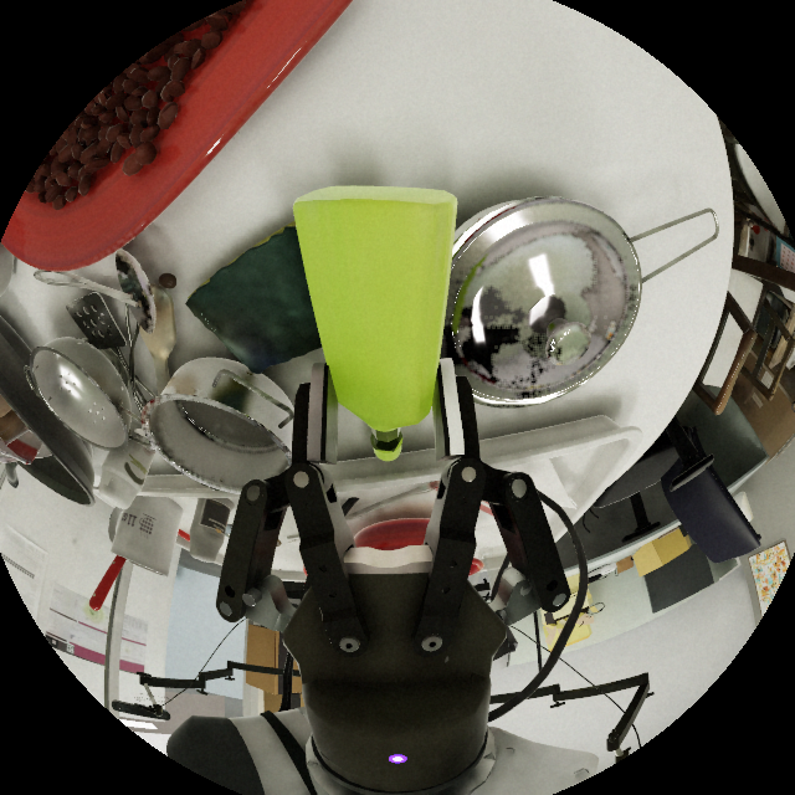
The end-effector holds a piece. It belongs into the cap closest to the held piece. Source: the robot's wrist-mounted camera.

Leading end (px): [386, 429]
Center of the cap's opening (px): [386, 438]
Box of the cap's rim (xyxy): [373, 426, 399, 450]
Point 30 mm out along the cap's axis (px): [384, 414]
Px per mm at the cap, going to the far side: 1.5
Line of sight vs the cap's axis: 24°
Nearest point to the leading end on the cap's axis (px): [384, 415]
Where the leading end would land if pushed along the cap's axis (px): [388, 451]
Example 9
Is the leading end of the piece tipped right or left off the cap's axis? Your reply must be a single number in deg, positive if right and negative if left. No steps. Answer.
-1
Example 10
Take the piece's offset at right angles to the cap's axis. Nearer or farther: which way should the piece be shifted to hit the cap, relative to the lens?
Farther
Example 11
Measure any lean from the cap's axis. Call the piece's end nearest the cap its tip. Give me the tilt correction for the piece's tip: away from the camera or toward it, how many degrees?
Away from the camera, 6°
